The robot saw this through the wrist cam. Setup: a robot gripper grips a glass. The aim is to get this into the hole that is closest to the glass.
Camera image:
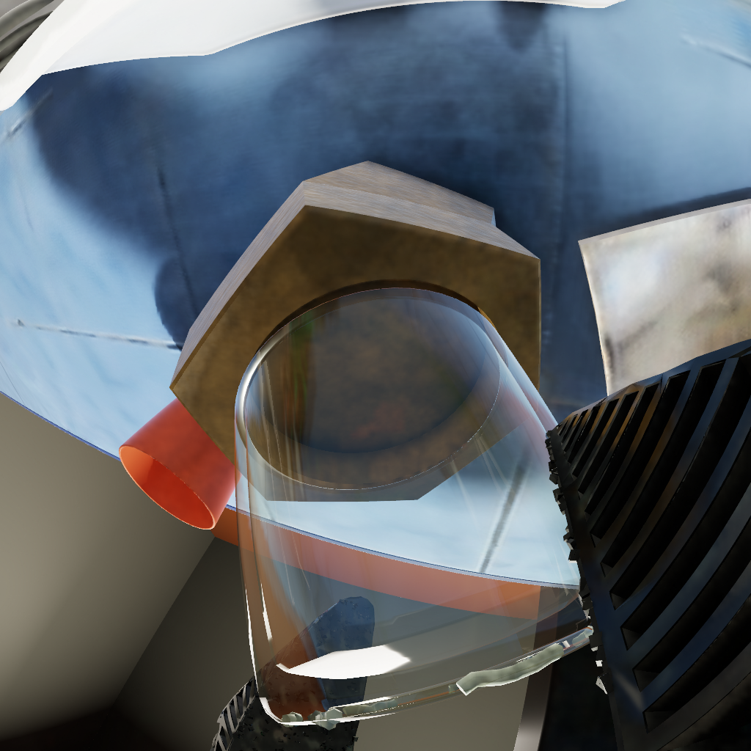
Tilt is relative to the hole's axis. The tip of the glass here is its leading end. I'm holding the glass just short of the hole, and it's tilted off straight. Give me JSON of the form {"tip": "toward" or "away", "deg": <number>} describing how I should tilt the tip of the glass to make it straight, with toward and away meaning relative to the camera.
{"tip": "away", "deg": 2}
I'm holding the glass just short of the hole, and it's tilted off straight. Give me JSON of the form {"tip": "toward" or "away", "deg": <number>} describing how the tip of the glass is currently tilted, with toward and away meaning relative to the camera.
{"tip": "toward", "deg": 2}
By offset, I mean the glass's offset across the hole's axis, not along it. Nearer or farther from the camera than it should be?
nearer
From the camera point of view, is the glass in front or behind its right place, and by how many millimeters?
In front, 5.1 mm
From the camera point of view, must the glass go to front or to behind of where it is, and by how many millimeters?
To behind, 5.1 mm
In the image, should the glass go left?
No
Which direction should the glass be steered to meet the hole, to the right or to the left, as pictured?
It should be steered to the right.
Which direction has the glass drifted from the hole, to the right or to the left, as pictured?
It has drifted to the left.
